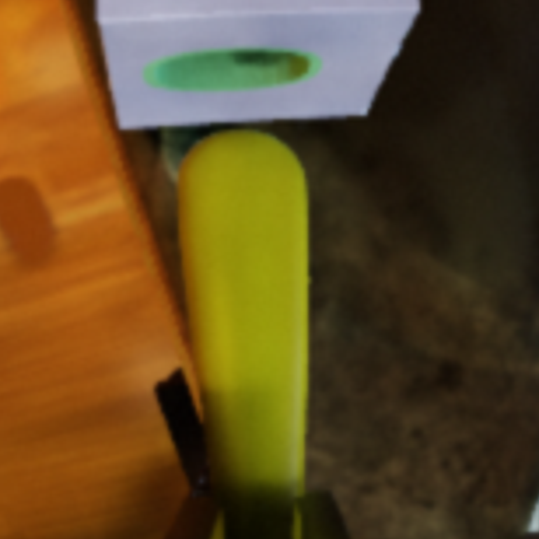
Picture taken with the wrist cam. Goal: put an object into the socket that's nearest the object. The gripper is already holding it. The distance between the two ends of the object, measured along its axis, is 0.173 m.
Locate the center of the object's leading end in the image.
(238, 130)

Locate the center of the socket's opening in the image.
(233, 70)

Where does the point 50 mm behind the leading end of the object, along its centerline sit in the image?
(252, 409)

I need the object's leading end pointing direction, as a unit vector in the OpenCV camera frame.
[-0.04, -0.96, 0.29]

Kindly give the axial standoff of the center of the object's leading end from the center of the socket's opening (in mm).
11 mm

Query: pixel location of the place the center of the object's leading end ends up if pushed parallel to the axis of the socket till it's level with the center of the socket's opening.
(232, 78)

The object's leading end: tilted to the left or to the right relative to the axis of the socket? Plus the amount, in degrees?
right, 2.5 degrees

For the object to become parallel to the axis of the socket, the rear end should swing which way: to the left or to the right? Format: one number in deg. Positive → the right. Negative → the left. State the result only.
2.5

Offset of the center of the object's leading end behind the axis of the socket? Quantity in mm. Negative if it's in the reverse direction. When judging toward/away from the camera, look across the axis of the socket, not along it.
3

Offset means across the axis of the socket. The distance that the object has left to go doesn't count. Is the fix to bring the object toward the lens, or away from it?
Toward the lens, 3 mm.

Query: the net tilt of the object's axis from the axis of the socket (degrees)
2.6 degrees
